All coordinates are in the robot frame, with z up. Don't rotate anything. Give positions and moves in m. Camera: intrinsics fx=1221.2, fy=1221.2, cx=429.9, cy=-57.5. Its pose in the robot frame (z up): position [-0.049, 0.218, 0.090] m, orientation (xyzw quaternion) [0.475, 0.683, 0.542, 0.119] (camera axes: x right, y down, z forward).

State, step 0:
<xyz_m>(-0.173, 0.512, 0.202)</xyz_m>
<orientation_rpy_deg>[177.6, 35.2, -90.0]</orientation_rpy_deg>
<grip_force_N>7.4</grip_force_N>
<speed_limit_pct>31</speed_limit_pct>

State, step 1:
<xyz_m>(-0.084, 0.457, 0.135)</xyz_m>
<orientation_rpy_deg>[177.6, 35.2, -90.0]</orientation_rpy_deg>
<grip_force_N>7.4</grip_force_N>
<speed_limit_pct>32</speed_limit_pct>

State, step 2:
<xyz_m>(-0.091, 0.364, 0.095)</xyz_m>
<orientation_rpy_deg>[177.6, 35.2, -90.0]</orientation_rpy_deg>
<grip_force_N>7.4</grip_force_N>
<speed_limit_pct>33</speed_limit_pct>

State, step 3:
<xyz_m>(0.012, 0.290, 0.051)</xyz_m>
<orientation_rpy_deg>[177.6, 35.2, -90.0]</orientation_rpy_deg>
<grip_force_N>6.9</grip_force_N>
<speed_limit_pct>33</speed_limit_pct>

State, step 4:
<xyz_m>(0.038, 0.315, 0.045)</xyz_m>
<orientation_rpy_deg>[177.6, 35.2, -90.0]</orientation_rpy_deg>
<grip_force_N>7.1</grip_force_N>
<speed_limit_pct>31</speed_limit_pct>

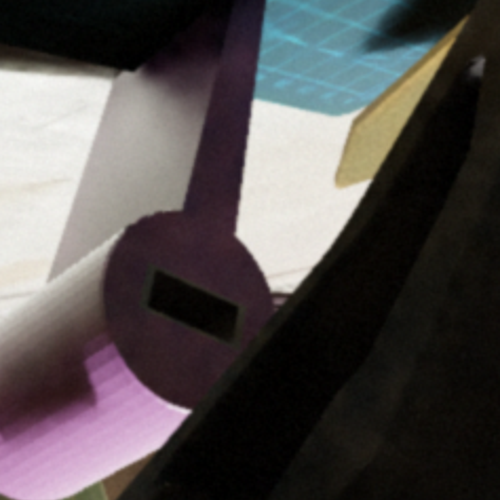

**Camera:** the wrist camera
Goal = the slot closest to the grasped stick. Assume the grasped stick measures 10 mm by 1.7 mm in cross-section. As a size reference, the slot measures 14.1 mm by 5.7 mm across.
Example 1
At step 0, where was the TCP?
(-0.173, 0.512, 0.202)

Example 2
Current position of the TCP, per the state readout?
(0.038, 0.315, 0.045)
